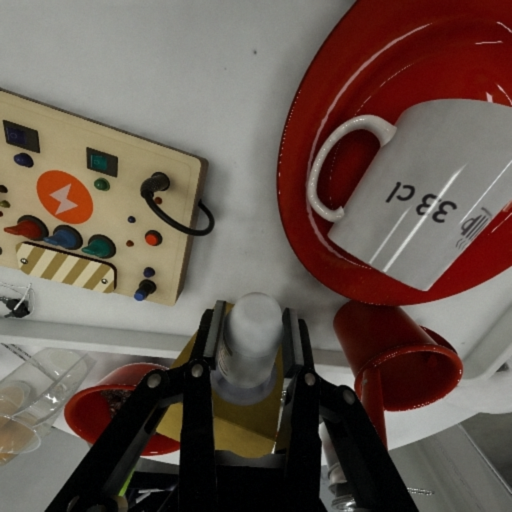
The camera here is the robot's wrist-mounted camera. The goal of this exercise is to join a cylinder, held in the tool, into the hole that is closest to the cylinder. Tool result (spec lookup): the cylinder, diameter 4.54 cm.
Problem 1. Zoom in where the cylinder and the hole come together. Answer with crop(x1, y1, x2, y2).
crop(130, 240, 350, 460)
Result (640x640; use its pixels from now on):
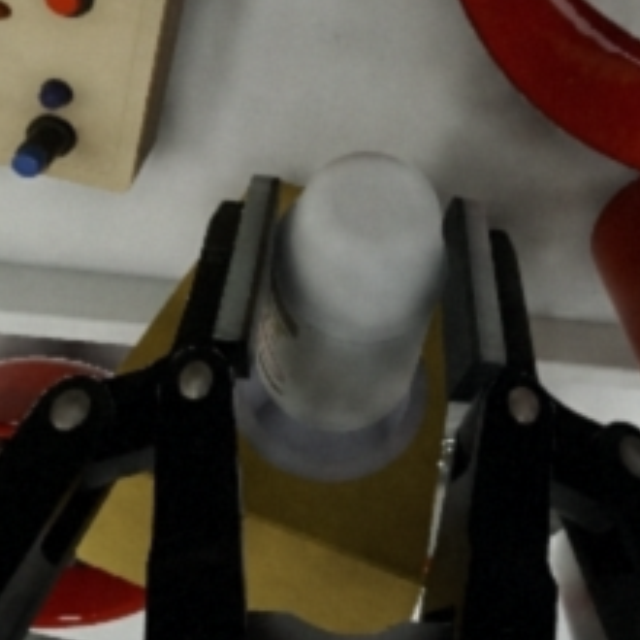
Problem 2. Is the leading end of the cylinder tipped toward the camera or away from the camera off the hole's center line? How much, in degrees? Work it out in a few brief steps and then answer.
If it were straight, the cylinder would be seen about 39° from end-on
It's seen about 22° from end-on
Its back end leans 39 - 22 = 17° toward the camera, so its leading end points away from the camera
Answer: away, 17 degrees
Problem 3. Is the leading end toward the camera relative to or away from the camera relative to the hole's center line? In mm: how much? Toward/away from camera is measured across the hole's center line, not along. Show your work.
Leading end at (337, 338), hole at (328, 371)
Gap along the axis ≈ 9.1 mm
Pushed straight in, it lands at (333, 360)
Its miss has a component of 11.7 px away from the camera
Scale that way ≈ 3.22 px/mm
Offset = 11.7 / 3.22 = 3.6 mm
Answer: away, 3.6 mm
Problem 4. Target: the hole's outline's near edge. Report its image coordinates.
(313, 458)
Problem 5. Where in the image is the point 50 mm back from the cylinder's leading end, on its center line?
(362, 248)
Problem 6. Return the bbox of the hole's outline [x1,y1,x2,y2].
[244, 303, 410, 459]
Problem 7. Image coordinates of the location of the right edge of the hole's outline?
(410, 387)
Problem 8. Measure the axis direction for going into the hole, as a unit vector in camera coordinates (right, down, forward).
[-0.14, 0.90, 0.42]
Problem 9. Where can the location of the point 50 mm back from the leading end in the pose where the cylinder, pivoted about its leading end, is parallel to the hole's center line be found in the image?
(362, 197)
